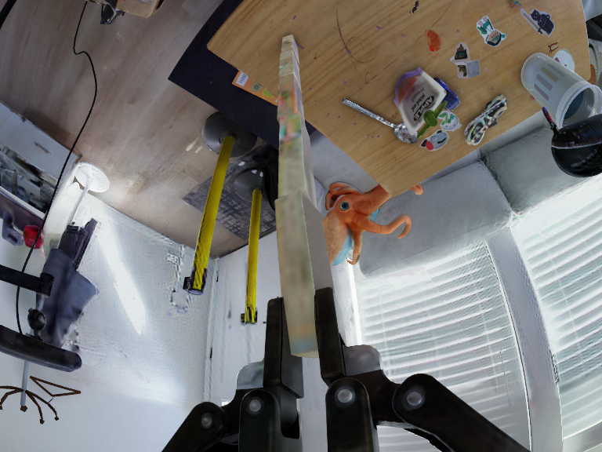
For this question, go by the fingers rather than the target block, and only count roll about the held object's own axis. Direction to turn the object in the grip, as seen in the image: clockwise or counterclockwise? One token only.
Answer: clockwise
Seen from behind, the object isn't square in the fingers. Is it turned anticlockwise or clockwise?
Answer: anticlockwise
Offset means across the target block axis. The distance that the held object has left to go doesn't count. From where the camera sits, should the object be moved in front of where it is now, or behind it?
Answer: behind
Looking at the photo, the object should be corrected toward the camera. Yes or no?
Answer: No
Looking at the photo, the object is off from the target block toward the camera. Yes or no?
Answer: Yes
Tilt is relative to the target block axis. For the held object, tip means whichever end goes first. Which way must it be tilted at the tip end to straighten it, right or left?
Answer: right
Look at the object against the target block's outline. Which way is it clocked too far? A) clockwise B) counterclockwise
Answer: B
